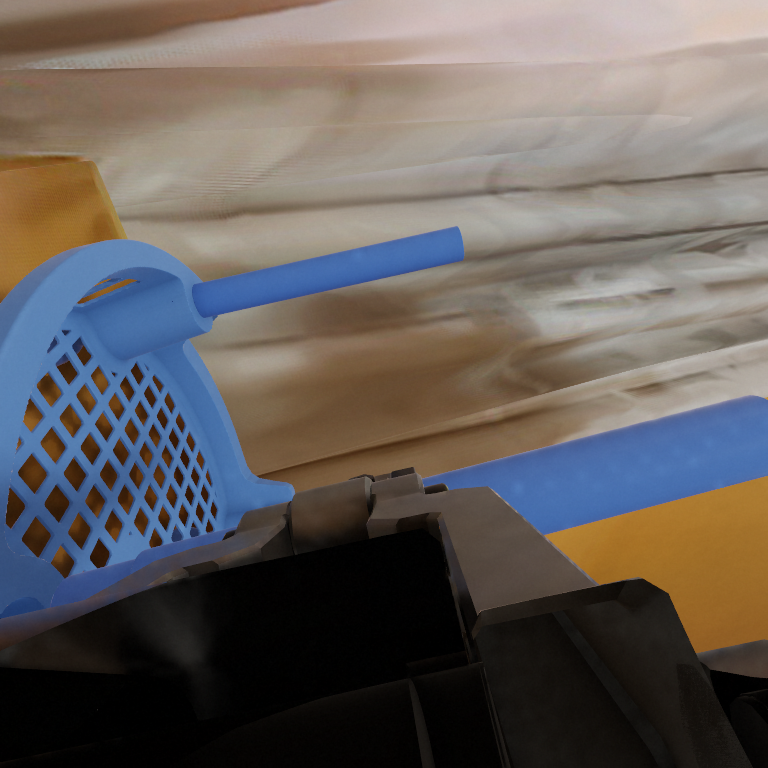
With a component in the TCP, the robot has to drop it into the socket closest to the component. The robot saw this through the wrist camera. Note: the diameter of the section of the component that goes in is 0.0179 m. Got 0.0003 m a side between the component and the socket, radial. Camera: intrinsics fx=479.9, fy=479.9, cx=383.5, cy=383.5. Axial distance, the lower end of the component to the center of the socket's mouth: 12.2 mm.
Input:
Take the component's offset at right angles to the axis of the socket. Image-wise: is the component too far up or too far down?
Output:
Too far up
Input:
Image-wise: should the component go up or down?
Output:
Down
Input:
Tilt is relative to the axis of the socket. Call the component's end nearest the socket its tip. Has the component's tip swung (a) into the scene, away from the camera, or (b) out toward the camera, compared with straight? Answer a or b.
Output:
b
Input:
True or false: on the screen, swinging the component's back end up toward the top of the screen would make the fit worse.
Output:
True
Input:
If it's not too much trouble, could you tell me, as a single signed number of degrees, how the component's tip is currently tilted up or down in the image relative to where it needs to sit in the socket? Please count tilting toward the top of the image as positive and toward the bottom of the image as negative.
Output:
-2°
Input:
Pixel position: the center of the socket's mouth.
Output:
(22, 637)
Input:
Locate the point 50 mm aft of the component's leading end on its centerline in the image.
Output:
(268, 562)
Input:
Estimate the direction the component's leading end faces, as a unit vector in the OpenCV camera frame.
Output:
[-0.97, 0.24, -0.05]
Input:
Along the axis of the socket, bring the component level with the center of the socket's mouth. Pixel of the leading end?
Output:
(23, 624)
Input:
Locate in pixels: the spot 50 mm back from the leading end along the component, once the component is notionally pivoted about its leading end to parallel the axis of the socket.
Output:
(267, 570)
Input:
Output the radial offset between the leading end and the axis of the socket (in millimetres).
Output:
3 mm
